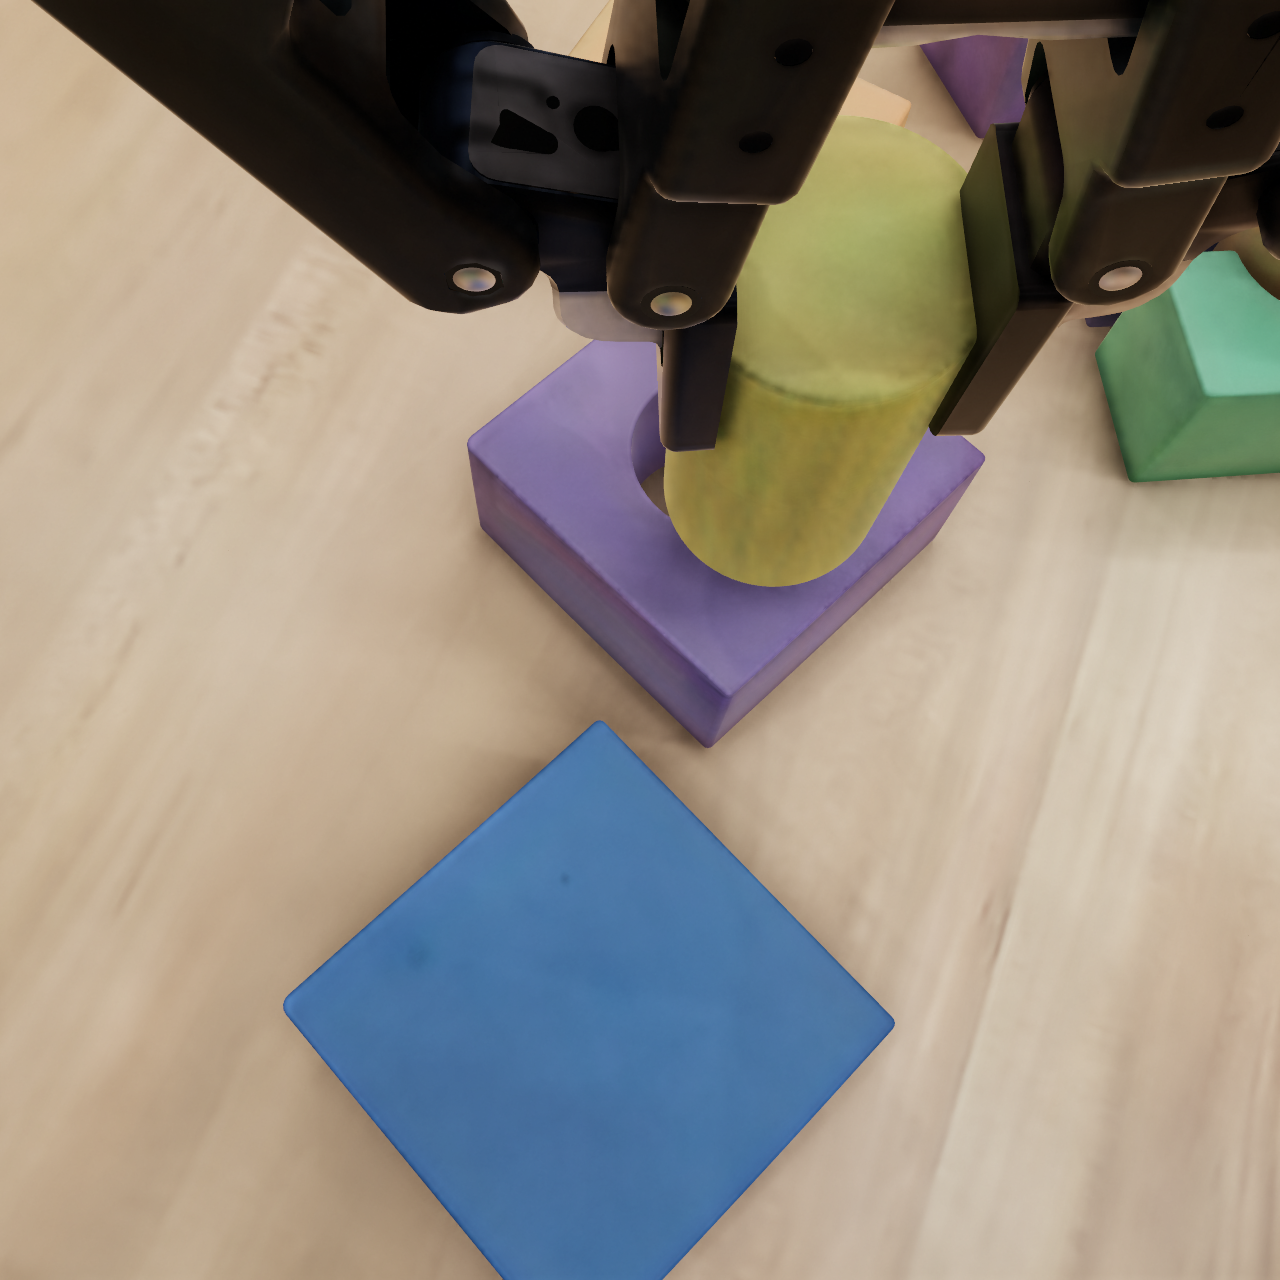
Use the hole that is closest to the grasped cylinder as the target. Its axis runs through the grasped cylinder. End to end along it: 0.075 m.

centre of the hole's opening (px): [727, 448]
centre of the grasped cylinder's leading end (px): [770, 484]
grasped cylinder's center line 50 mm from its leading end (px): [811, 354]
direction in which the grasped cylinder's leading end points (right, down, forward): [-0.01, 0.23, 0.97]
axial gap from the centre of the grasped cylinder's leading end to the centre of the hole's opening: 23.4 mm
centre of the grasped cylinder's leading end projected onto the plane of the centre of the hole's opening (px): [753, 542]
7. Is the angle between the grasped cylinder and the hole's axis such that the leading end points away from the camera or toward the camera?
away
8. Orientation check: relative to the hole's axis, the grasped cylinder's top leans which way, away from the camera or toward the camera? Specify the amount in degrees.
toward, 8°
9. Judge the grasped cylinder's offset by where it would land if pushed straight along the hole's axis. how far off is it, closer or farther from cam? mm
closer, 19.0 mm
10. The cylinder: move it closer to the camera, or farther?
Farther
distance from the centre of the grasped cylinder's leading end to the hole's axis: 21.3 mm
